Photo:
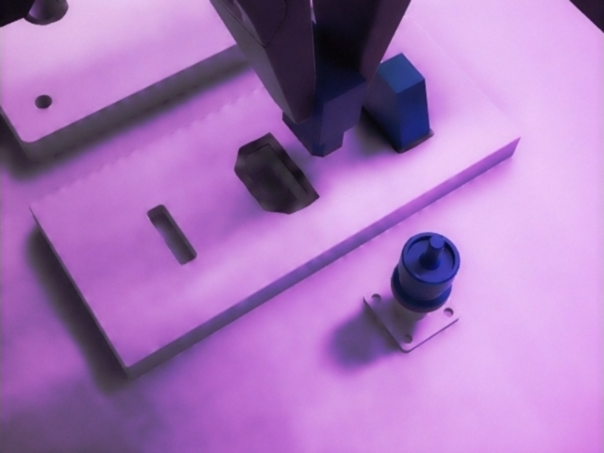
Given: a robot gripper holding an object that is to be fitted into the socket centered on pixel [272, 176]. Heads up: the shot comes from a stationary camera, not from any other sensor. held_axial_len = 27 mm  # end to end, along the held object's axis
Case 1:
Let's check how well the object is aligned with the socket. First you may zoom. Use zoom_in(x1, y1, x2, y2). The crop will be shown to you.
zoom_in(200, 30, 430, 260)
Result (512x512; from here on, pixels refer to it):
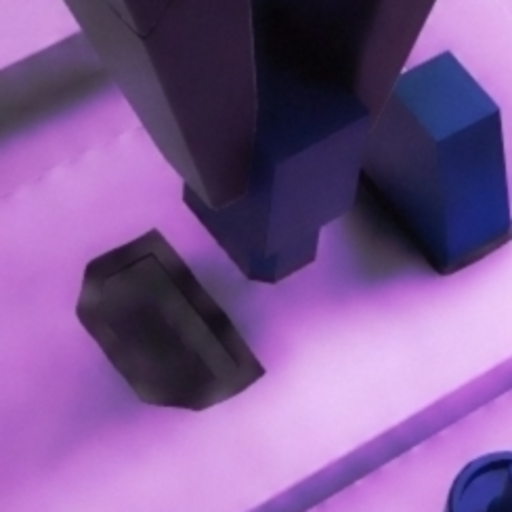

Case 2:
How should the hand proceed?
Move the object 9 mm left and 9 mm closer to the camera. Then guide it straight in.

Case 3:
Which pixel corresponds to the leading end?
(243, 223)

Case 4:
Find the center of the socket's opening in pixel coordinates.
(160, 327)

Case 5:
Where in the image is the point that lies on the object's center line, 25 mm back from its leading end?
(258, 78)

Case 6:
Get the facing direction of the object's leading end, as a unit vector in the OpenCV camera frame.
[-0.05, 0.48, 0.88]

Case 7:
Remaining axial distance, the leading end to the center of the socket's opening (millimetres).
8 mm

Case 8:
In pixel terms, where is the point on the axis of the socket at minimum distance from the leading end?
(160, 288)

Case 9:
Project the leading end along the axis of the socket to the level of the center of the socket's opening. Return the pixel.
(240, 263)
